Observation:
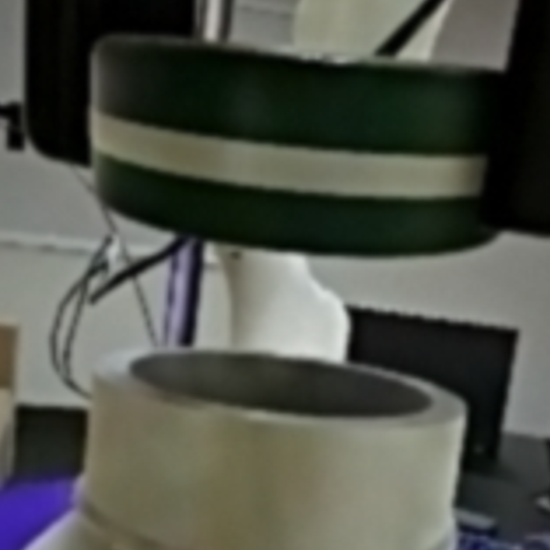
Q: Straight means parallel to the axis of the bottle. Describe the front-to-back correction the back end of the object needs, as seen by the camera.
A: Leaning away from the camera
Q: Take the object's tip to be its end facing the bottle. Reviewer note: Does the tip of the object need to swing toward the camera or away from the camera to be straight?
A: The tip needs to swing 14° toward the camera.
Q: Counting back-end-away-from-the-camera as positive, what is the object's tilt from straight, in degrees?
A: -14 degrees
